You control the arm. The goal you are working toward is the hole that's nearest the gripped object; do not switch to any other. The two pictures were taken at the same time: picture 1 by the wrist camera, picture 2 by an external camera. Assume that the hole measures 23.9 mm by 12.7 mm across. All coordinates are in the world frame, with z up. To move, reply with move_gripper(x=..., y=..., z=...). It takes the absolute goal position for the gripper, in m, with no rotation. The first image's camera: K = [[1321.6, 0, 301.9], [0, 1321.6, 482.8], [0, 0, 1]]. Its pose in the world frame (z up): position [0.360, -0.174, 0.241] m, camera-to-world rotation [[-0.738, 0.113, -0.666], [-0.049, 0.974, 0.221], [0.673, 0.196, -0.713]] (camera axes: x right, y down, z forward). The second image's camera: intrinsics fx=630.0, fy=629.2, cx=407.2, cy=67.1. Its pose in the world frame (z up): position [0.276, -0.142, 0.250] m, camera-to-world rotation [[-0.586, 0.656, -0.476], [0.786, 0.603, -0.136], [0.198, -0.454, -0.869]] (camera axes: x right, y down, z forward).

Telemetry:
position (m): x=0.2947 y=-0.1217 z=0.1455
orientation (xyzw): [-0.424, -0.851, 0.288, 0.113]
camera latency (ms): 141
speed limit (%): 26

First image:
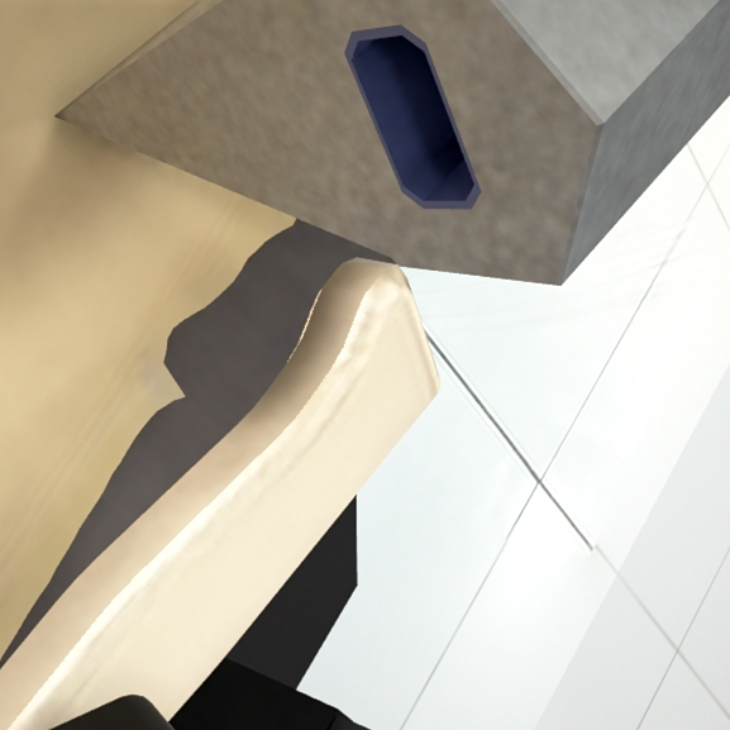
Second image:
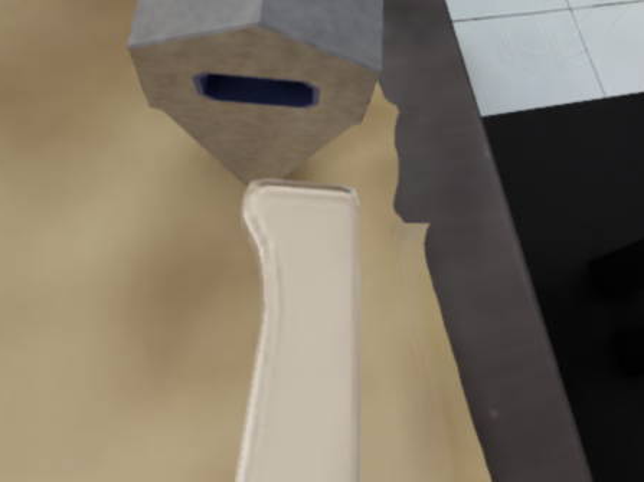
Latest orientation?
[-0.424, -0.851, 0.288, 0.113]
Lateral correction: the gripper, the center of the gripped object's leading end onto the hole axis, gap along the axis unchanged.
move_gripper(x=0.3010, y=-0.1302, z=0.1332)
